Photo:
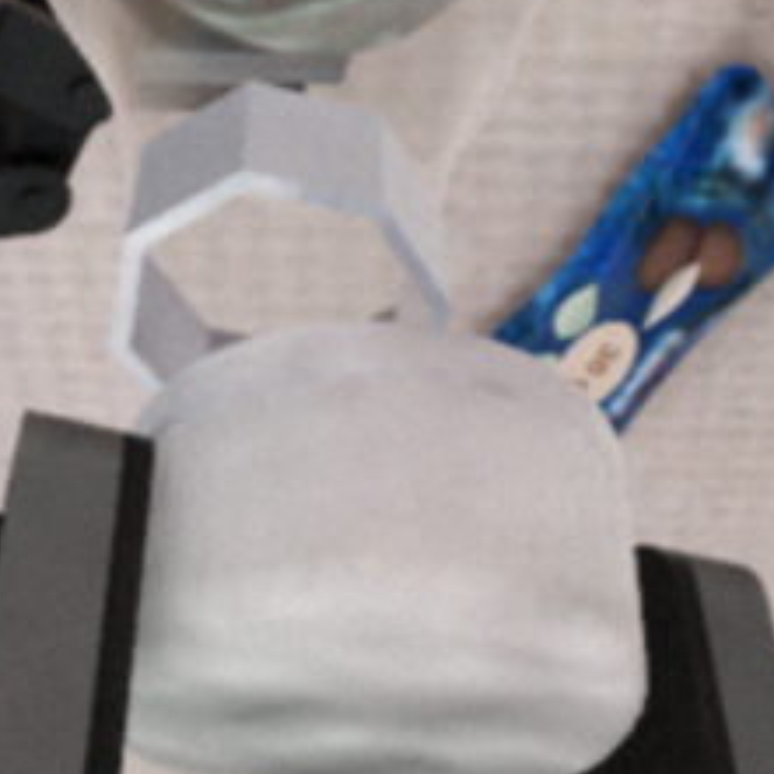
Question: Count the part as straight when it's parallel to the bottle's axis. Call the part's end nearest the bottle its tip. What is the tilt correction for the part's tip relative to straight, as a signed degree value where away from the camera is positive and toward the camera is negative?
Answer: +13.0°
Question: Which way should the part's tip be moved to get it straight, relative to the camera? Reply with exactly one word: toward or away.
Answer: away
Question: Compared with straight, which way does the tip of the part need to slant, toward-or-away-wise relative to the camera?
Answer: Away from the camera
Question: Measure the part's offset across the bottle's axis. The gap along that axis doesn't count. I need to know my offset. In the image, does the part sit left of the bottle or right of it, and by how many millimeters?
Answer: Right of it, 6.8 mm
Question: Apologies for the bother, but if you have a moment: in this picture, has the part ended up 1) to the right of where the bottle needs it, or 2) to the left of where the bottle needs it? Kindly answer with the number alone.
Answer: 1
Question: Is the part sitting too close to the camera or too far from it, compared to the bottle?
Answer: Too close
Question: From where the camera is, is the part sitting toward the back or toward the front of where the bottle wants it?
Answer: front
